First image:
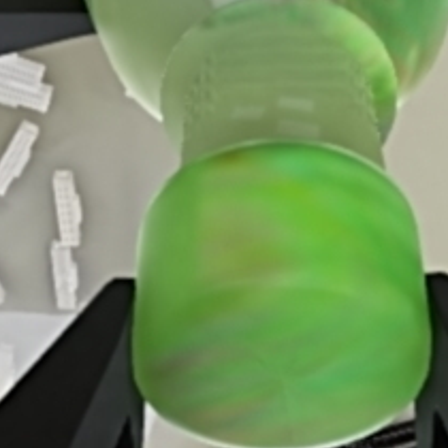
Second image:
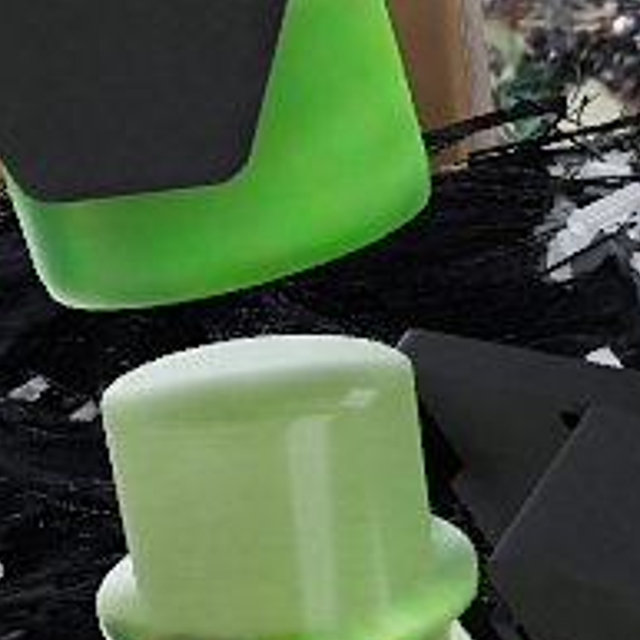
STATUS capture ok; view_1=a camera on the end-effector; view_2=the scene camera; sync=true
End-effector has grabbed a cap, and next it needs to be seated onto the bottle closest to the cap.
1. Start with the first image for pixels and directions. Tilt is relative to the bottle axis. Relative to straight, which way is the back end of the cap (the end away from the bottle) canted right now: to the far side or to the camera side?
Far side

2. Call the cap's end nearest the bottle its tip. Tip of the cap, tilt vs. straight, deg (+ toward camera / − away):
8°

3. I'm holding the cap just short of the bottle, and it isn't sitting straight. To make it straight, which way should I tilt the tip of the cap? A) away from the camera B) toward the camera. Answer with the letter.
A

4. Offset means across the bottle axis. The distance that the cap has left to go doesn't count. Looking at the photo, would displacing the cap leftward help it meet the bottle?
No

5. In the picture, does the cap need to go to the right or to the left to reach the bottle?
It needs to go to the right.
